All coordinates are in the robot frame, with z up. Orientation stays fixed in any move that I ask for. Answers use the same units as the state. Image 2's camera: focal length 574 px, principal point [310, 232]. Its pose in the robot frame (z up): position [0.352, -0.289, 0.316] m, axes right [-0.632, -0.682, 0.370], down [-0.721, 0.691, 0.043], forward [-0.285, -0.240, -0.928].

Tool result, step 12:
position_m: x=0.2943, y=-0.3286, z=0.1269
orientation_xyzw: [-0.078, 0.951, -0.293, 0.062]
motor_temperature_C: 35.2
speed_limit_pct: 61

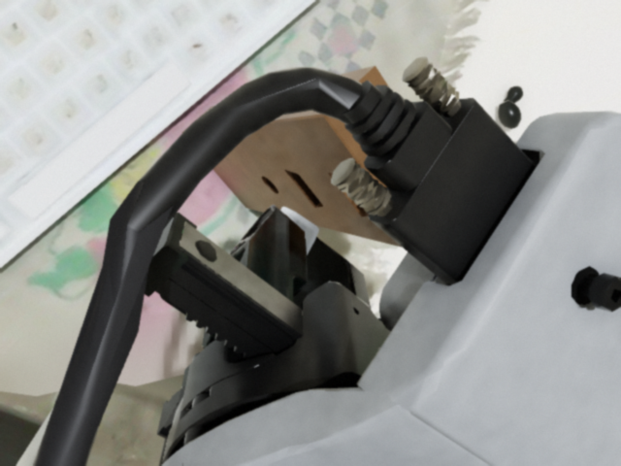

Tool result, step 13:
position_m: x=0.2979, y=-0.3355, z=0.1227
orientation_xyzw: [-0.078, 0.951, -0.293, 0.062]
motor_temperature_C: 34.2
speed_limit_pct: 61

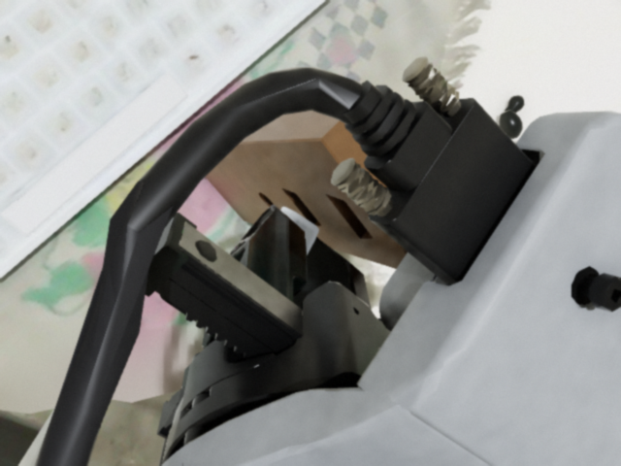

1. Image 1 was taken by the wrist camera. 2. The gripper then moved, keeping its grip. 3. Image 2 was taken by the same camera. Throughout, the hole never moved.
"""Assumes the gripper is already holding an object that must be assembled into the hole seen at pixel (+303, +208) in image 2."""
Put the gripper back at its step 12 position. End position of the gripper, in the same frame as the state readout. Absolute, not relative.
x=0.2943, y=-0.3286, z=0.1269
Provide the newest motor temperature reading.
34.2 C
